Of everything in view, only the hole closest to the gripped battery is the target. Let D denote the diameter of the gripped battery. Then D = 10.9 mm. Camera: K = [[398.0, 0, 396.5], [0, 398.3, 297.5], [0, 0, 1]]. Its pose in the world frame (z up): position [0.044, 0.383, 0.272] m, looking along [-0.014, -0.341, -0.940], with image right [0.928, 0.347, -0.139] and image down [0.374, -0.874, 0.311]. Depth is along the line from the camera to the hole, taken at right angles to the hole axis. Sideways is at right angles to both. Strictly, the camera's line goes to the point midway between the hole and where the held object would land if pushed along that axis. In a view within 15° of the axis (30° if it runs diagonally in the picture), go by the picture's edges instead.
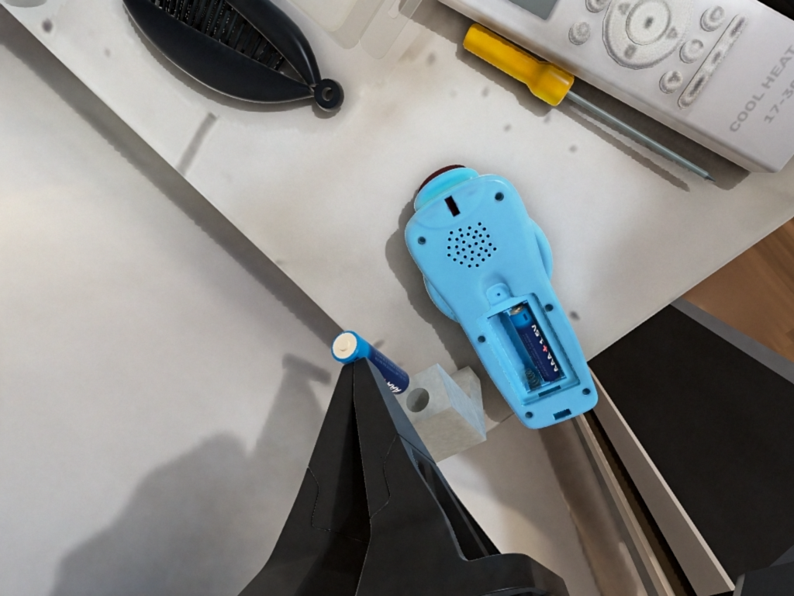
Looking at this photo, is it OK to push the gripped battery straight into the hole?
Not yet. Swing the gripped battery's rear end 3° toward the top of the picture and 13° away from the viewer, pivoting on its leading end. Shift the gripped battery 3.7 mm away from the viewer. Then slide it straight in.
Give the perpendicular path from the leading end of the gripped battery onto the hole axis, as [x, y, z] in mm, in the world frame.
[-2.5, -0.7, -2.6]
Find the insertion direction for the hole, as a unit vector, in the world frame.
[0.66, -0.55, -0.51]
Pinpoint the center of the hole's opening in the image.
(417, 399)
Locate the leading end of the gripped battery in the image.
(397, 382)
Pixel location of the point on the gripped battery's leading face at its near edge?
(406, 389)
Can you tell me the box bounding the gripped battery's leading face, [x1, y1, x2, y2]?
[386, 369, 409, 395]
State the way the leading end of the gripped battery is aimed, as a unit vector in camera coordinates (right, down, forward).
[0.38, 0.43, 0.81]
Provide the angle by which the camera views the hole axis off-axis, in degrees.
37
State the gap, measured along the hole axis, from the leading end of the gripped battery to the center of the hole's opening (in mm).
23.1
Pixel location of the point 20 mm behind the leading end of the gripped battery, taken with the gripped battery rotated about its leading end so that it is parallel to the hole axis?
(372, 359)
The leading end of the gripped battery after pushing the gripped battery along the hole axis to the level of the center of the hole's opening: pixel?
(422, 403)
